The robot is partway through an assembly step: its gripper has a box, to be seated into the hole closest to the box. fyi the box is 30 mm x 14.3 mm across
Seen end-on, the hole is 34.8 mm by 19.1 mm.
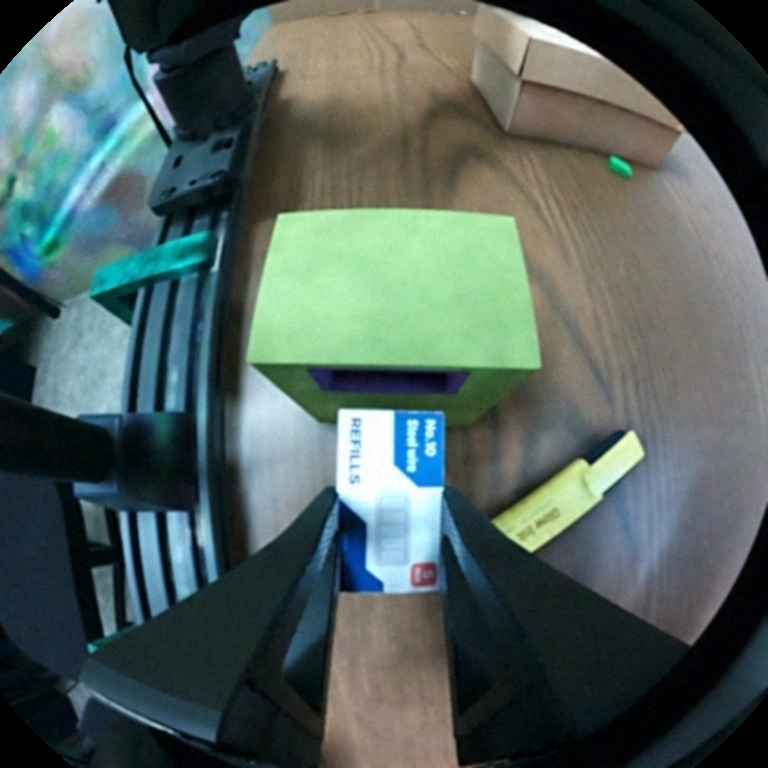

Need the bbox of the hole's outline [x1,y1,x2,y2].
[318, 369, 459, 392]

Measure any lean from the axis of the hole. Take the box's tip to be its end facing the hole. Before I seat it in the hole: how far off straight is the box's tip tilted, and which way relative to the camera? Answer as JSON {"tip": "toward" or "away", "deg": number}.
{"tip": "toward", "deg": 3}

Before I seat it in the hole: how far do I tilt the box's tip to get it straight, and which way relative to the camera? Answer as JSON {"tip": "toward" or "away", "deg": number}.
{"tip": "away", "deg": 3}

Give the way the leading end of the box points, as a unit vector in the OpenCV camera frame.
[0.02, -0.97, 0.23]

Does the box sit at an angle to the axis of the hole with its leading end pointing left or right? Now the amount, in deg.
left, 1°

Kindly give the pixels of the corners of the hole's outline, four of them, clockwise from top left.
(318,369), (459,372), (447,392), (331,390)

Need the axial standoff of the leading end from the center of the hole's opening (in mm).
6.2 mm

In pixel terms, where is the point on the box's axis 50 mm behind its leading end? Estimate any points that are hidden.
(387,576)

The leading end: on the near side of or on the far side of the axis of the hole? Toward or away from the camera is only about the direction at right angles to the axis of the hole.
far side

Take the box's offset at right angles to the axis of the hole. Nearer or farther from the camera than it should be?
farther

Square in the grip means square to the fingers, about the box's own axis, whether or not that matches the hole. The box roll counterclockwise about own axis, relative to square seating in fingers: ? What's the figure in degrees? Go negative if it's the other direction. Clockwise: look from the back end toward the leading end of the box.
-4

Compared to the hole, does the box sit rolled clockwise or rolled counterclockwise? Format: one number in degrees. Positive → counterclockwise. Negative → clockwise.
-6

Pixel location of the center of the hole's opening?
(388,382)

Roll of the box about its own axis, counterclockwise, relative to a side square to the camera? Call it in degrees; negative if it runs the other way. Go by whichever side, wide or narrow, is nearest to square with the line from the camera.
-5

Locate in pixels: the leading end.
(390,414)

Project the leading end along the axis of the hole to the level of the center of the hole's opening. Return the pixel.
(390,394)
